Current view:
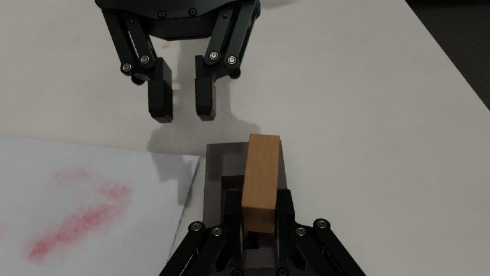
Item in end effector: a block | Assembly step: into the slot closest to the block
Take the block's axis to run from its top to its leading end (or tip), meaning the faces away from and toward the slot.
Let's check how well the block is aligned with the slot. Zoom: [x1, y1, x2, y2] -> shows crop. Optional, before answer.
[200, 136, 340, 276]
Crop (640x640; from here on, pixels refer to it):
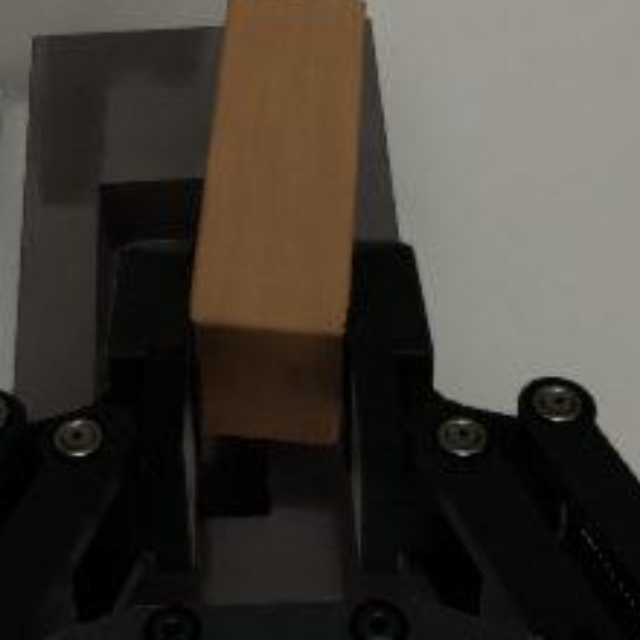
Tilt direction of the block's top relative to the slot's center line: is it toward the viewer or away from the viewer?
toward
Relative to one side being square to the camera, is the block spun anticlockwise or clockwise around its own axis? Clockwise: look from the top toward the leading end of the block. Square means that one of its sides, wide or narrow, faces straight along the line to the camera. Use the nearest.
clockwise
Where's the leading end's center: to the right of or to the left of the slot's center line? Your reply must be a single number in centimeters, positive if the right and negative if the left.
1.4
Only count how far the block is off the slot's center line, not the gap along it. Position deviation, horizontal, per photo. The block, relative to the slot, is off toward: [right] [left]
Right
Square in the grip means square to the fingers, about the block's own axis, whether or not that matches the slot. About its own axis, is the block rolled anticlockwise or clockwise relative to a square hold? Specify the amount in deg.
clockwise, 6.2°
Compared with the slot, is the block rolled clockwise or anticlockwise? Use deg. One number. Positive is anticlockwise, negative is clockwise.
-8.1
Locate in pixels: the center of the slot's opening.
(177, 336)
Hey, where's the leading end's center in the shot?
(280, 271)
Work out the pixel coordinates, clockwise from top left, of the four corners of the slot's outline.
(97, 183), (251, 175), (271, 515), (91, 524)
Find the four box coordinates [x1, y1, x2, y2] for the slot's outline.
[91, 175, 271, 524]
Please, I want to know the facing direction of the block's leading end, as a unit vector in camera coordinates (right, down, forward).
[0.03, 0.61, 0.79]
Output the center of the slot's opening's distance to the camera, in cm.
20.8 cm
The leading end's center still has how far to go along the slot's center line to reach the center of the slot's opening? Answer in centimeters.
1.3 cm
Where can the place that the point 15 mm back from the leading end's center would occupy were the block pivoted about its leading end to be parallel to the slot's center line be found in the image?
(278, 207)
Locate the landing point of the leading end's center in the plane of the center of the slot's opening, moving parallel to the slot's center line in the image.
(281, 322)
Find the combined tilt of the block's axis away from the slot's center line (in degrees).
2.7°
